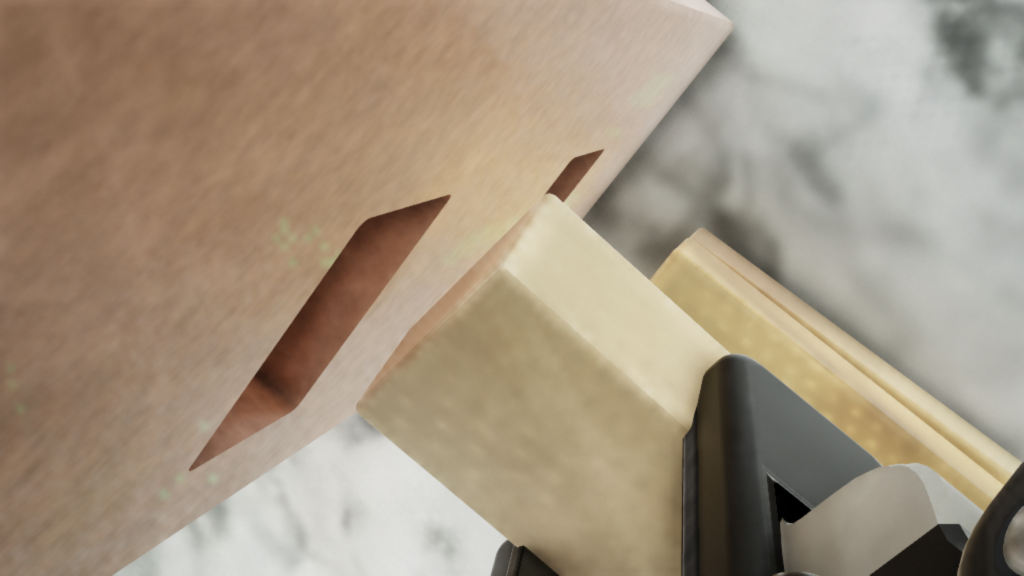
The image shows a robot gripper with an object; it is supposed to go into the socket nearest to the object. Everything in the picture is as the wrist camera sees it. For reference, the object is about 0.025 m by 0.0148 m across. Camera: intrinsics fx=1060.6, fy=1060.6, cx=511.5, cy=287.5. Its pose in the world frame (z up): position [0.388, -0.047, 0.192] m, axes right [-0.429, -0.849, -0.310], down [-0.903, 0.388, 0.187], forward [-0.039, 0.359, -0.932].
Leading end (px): (448,300)
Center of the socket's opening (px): (324,328)
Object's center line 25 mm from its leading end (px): (639,466)
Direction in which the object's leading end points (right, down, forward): [-0.74, -0.66, -0.13]
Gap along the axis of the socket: 6.3 mm
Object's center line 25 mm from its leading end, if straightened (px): (649,476)
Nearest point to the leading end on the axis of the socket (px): (375,373)
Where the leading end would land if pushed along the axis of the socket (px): (399,257)
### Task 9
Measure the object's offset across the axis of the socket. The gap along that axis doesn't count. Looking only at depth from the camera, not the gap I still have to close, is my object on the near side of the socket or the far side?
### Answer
It's on the far side.
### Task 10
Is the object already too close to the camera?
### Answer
No
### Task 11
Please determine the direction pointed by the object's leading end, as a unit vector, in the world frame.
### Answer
[0.92, 0.33, 0.23]
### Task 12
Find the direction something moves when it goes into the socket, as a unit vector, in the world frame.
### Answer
[0.90, 0.43, 0.00]
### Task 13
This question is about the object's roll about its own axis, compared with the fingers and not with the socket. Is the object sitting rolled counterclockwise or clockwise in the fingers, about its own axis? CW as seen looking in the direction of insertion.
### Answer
Counterclockwise
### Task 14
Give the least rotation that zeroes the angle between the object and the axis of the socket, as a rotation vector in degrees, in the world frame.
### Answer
[-6, 12, 5]
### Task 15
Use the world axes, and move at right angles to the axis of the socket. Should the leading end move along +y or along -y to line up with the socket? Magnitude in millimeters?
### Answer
+y, 6.4 mm
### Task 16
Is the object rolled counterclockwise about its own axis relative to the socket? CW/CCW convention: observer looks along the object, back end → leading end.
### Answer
Yes
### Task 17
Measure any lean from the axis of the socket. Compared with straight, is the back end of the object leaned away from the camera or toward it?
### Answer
Away from the camera
